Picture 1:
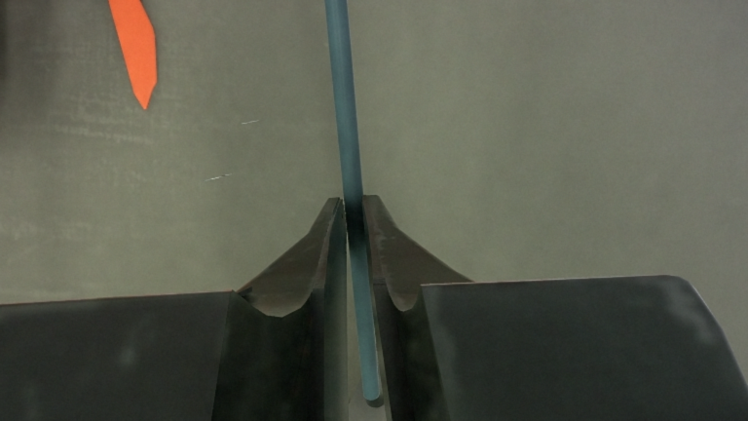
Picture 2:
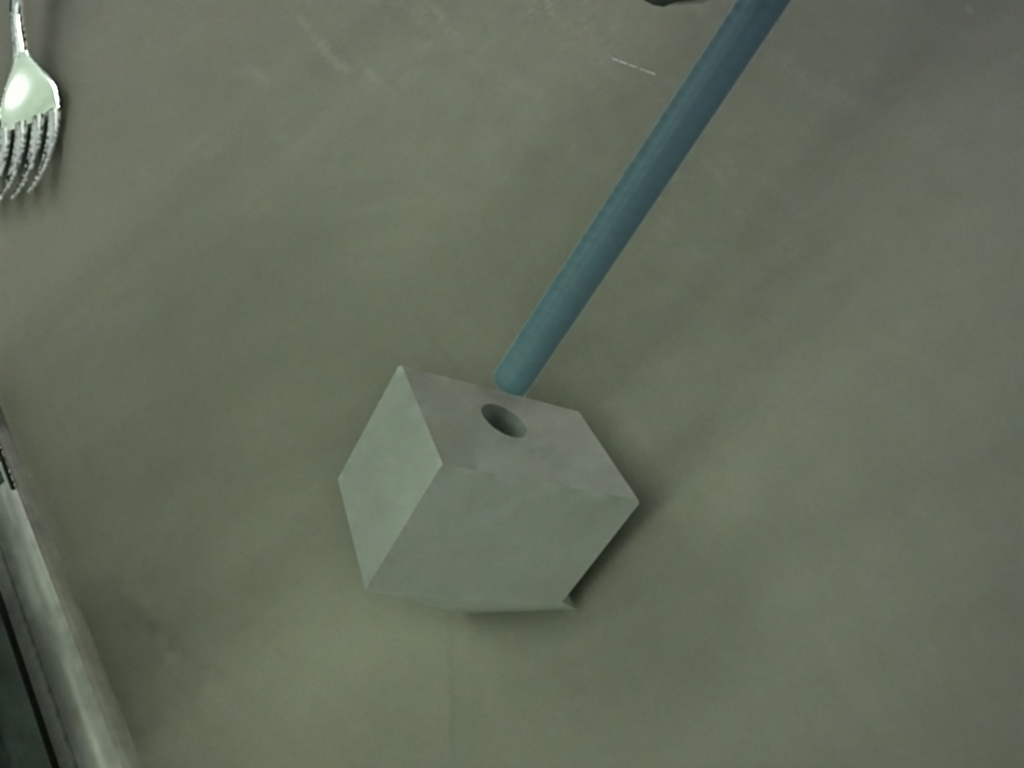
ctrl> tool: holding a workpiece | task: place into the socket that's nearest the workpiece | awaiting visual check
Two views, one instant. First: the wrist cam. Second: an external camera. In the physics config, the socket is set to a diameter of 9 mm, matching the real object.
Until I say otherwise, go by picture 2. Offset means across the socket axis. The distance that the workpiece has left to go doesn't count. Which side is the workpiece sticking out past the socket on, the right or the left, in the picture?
left

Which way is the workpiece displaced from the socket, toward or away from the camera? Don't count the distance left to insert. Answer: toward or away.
toward

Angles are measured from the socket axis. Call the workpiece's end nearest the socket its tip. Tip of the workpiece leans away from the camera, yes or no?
No
